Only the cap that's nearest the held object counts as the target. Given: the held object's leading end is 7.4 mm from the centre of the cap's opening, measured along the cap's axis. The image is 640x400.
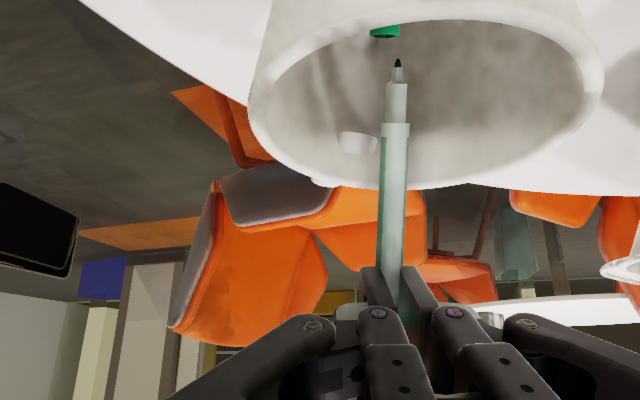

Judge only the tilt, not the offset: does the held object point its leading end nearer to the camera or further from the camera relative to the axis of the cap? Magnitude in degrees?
1° nearer
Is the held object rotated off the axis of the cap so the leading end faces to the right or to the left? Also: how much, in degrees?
1° left
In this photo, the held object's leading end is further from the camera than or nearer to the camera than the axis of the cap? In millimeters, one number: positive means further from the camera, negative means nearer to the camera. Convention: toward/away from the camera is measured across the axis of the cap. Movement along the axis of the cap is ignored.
-1.7
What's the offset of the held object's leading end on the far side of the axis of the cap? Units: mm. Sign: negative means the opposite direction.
-1.7
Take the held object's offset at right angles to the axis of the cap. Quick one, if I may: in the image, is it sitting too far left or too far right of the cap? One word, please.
right
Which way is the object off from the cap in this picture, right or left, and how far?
Right, 5.1 mm
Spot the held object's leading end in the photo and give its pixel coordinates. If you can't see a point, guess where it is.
(398, 58)
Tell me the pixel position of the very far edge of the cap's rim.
(384, 37)
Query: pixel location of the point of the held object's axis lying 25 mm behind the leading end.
(394, 132)
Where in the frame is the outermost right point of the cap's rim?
(395, 36)
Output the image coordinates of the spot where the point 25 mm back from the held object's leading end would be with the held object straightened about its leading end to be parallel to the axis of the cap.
(393, 132)
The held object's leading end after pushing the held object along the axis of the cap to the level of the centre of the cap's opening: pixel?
(399, 35)
